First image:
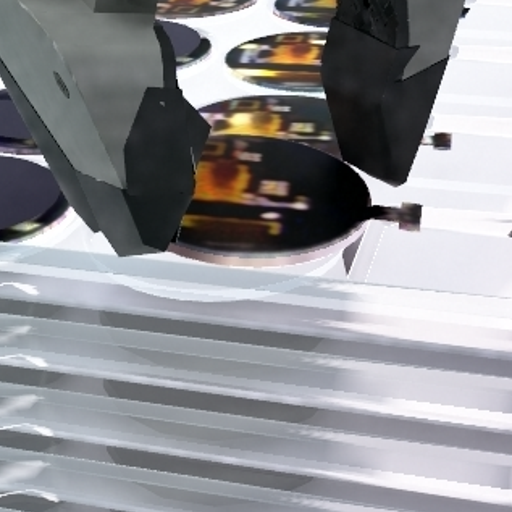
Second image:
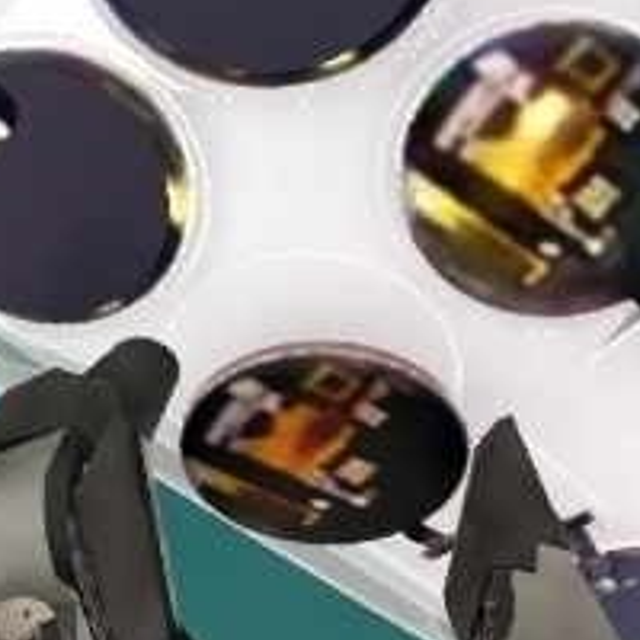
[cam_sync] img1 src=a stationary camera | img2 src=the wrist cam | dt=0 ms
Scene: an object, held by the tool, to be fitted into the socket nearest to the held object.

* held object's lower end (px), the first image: x=243, y=204
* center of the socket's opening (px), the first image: x=214, y=228
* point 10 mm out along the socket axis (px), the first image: x=214, y=178
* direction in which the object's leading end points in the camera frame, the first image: [-0.01, 0.85, 0.52]
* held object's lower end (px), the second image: x=324, y=447
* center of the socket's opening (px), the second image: x=308, y=390
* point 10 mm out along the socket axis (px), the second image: x=305, y=431
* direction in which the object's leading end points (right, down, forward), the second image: [0.05, -0.74, 0.66]
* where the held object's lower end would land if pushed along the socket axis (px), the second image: x=325, y=420
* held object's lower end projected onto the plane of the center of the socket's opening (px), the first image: x=243, y=237

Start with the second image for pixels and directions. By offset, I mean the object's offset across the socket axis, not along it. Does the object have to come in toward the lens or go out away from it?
in

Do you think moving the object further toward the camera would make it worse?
No

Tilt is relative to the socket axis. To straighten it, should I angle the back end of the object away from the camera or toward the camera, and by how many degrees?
Toward the camera, 6 degrees

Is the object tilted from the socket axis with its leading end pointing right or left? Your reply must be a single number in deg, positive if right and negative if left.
-1
